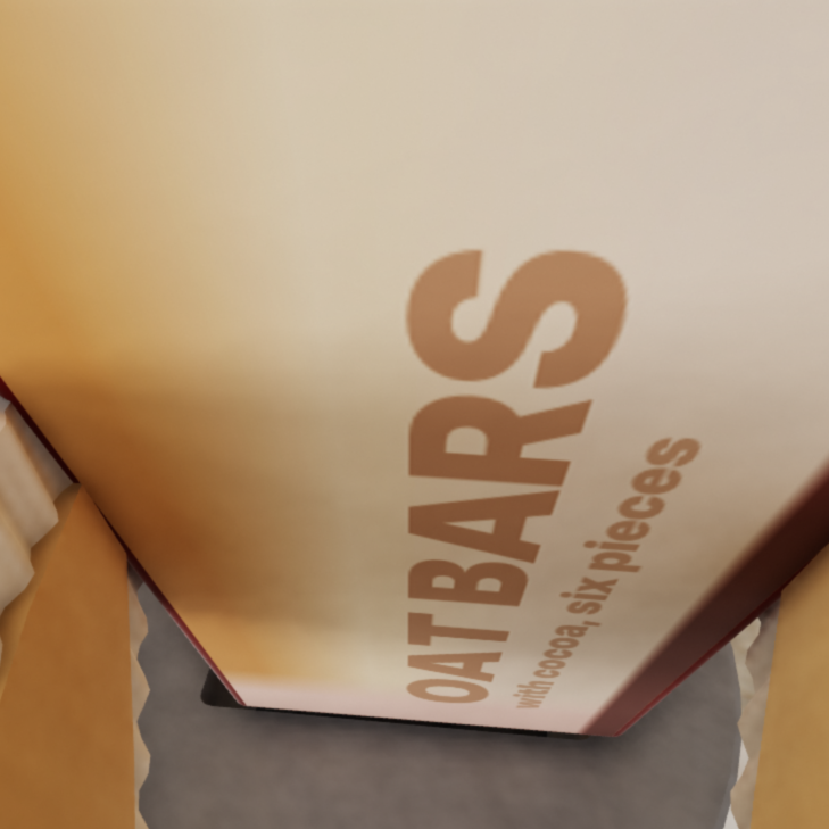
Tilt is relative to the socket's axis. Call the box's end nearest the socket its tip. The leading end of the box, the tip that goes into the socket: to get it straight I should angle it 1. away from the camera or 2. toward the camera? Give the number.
2

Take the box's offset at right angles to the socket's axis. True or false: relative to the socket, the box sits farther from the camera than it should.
False

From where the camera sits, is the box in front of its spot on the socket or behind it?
in front

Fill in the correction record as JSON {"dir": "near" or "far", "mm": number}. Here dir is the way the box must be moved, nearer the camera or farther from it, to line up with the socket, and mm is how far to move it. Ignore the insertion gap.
{"dir": "far", "mm": 2.5}

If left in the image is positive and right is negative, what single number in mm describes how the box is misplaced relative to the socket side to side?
-5.2 mm

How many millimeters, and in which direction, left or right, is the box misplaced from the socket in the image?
5.2 mm, right

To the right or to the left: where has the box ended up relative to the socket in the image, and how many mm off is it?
To the right, 5.2 mm
